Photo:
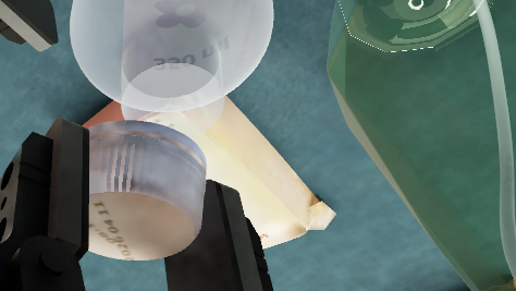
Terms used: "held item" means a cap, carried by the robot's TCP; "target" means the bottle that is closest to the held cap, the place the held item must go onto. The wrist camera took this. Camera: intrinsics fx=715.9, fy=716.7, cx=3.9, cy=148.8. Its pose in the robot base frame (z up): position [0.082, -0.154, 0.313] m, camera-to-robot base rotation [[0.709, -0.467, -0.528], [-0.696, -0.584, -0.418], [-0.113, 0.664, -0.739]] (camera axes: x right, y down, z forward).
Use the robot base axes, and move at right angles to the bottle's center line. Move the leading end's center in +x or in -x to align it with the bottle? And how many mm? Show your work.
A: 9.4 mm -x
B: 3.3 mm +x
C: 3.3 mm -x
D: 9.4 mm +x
Move right ≈ 10.0 mm, along [0.83, -0.56, 0.00]
Move away from the camera ≈ -1.9 mm, along [-0.56, -0.83, 0.00]
x: 10.0 × 0.83 + -1.9 × -0.56 = 9.4 mm
Answer: D

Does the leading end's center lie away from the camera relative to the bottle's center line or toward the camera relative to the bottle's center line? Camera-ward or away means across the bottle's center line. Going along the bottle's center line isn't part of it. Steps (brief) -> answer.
Leading end at [133, 163], bottle at [172, 104]
Gap along the axis ≈ 18.8 mm
Pushed straight on, it lands at [132, 113]
Its miss has a component of 6.0 px away from the camera
Scale that way ≈ 3.13 px/mm
Offset = 6.0 / 3.13 = 1.9 mm
Answer: Away

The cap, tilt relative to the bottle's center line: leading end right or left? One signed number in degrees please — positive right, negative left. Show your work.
Leading end at [133, 163]
10 mm back along its center line: [130, 199]
If it were straight, that would be at [134, 194]
The difference has a component of 4.6 px left
At about 4.52 px/mm, that's 4.6 / 4.52 = 1.0 mm
Its rear end leans asin(1.0 / 10) = 6° that way, so its leading end points right
Answer: 6

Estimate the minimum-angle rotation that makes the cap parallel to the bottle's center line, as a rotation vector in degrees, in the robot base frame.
[-6, 11, 0]

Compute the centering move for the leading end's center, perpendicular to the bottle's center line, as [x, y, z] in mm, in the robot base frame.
[9.4, -4.0, 0.0]

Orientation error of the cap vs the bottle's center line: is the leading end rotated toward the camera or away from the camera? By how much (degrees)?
Toward, 12°
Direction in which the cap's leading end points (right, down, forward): [0.17, -0.80, 0.57]
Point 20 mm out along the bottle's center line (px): [177, 158]
